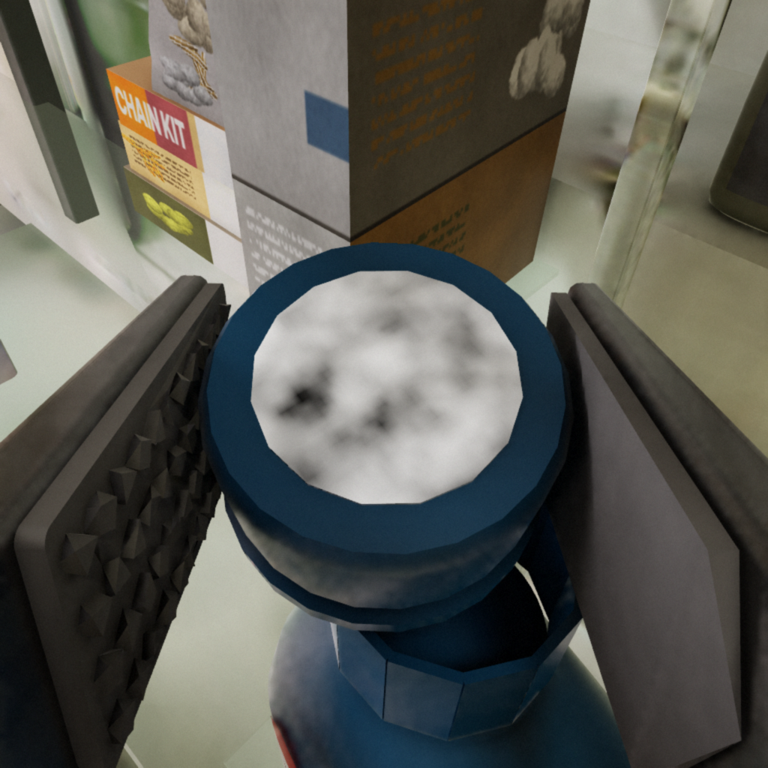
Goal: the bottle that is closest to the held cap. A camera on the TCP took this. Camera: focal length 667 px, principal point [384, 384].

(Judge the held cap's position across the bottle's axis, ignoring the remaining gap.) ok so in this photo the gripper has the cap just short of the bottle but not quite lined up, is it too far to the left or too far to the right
too far to the left
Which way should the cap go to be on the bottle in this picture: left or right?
right
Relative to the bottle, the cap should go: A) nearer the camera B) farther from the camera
A
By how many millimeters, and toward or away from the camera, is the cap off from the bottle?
5.9 mm away from the camera.
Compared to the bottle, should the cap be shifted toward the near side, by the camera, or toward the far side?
Toward the near side, 5.9 mm.
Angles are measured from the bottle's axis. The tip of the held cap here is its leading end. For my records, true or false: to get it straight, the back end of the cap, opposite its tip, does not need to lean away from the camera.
False
